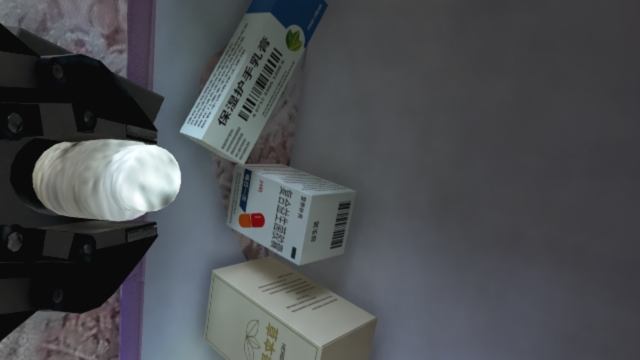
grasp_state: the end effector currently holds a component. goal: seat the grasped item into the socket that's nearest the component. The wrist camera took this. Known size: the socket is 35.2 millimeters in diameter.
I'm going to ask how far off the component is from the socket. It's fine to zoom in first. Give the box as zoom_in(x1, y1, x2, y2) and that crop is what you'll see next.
zoom_in(0, 80, 220, 300)
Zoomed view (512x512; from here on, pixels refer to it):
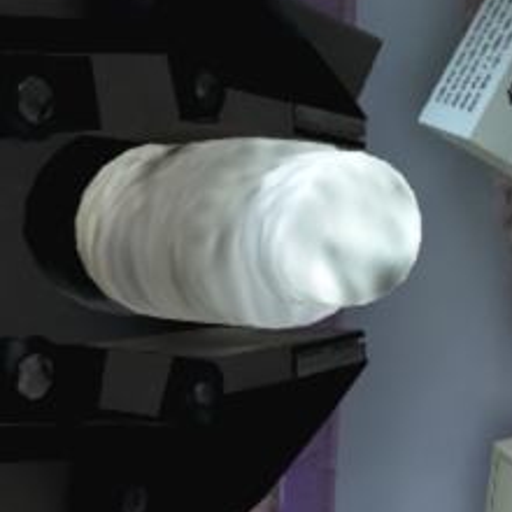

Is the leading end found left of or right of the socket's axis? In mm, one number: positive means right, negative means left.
1.4

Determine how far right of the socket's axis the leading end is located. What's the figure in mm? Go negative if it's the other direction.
1.4

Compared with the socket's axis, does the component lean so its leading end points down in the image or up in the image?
Down

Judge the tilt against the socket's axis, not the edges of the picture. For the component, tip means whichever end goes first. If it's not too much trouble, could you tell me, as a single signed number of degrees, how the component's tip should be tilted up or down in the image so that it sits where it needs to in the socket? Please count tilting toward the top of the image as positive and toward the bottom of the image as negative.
+12°

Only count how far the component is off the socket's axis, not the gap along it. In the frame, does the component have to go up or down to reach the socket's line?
It has to go up in the frame.

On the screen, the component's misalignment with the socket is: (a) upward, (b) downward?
(b) downward

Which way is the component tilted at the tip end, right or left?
Left

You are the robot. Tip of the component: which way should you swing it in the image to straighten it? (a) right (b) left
a
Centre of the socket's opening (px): (148, 218)
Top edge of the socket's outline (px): (125, 119)
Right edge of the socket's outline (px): (255, 196)
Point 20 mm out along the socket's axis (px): (182, 250)
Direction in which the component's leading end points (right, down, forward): [-0.82, 0.00, 0.57]
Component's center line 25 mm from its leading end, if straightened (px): (213, 272)
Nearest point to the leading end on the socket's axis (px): (157, 226)
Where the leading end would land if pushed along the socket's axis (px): (158, 221)
